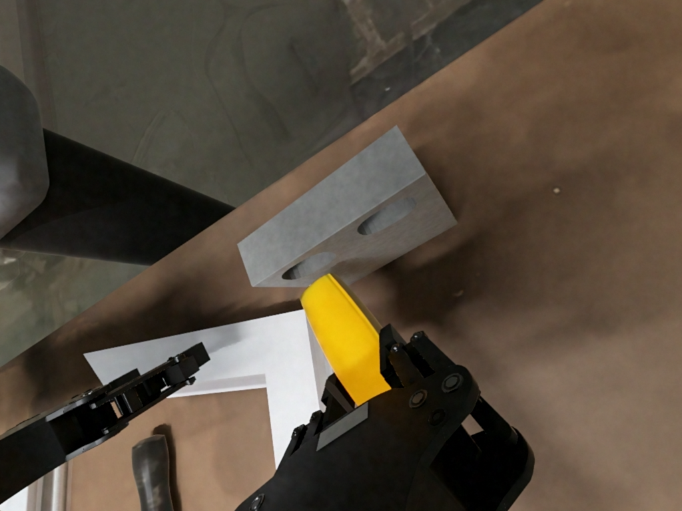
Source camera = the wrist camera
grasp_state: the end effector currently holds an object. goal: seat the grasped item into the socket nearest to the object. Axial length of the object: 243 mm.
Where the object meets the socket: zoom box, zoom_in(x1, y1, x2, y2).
zoom_in(190, 210, 450, 470)
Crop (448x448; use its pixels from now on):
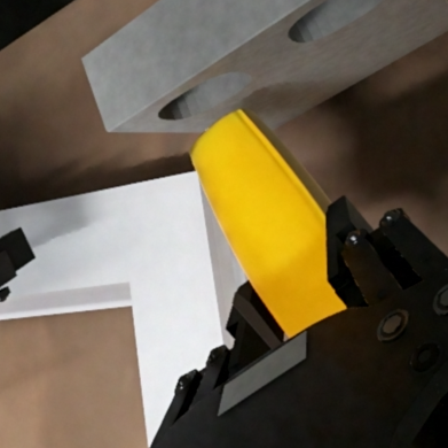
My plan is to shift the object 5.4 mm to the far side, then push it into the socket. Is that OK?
No. That move goes the wrong way. Tilt the object's back end 9° left and 9° to the far side, pivoting on its leading end. Shift the object 5.4 mm to the near side. Then guide it straight in.
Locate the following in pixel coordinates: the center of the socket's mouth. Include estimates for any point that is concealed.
(205, 97)
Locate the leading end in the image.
(217, 126)
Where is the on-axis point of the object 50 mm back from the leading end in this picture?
(303, 259)
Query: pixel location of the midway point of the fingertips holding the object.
(304, 262)
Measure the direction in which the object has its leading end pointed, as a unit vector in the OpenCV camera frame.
[-0.53, -0.74, 0.41]
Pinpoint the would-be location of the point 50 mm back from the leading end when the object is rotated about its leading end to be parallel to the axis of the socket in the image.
(279, 274)
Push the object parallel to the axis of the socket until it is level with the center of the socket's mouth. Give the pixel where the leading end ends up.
(207, 101)
